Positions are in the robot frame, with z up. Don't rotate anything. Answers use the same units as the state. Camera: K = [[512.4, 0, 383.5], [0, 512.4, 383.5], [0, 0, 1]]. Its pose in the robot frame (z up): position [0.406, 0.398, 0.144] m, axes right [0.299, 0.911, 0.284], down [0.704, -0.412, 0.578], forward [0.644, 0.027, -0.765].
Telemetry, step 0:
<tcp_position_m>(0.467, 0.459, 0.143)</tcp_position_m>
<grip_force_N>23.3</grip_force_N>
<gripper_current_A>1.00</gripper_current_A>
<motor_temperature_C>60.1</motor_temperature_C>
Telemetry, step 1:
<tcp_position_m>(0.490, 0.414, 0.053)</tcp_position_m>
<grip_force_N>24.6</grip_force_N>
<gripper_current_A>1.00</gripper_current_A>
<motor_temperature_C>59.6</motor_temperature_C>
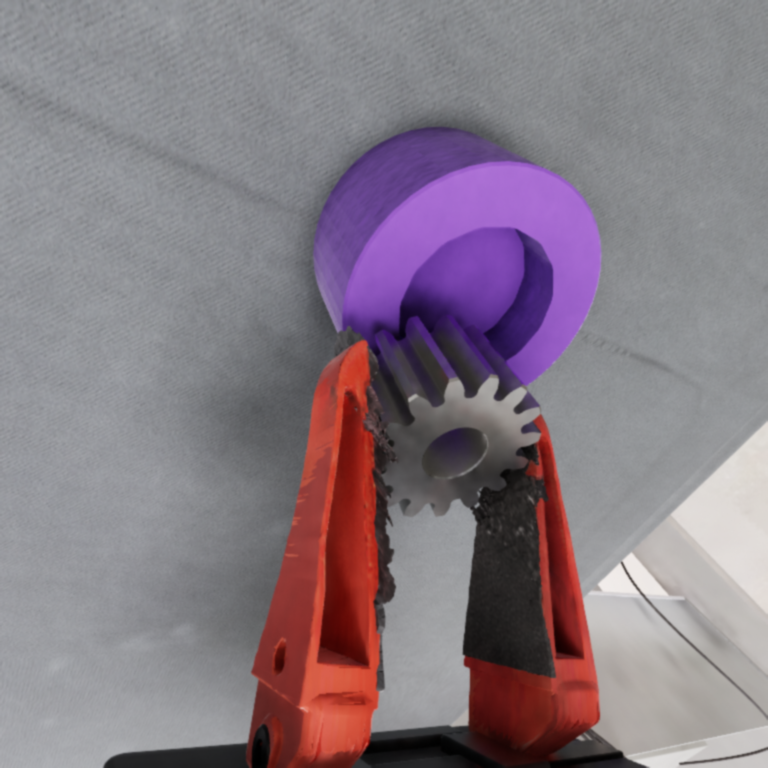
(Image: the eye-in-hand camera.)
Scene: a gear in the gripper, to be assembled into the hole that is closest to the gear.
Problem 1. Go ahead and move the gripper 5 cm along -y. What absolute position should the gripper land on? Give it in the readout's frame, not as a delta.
(0.490, 0.364, 0.053)
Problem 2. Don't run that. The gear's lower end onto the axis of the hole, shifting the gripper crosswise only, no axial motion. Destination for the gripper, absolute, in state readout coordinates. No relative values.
(0.480, 0.436, 0.053)
